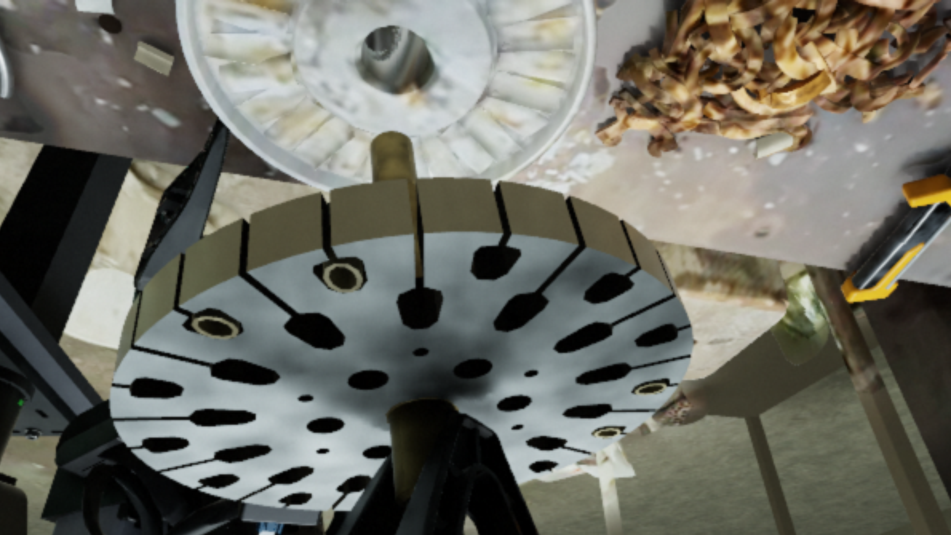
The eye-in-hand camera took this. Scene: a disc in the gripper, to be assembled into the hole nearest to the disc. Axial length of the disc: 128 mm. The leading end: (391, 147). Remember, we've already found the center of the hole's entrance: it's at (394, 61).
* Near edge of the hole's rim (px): (396, 26)
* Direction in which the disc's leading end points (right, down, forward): [-0.16, -0.80, 0.58]

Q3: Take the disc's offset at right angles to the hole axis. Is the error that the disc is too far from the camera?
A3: Yes

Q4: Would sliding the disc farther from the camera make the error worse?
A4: Yes
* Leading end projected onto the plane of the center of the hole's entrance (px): (395, 79)
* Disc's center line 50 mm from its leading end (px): (406, 275)
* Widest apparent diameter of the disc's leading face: 43 px
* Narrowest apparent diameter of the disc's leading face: 33 px
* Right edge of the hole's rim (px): (432, 66)
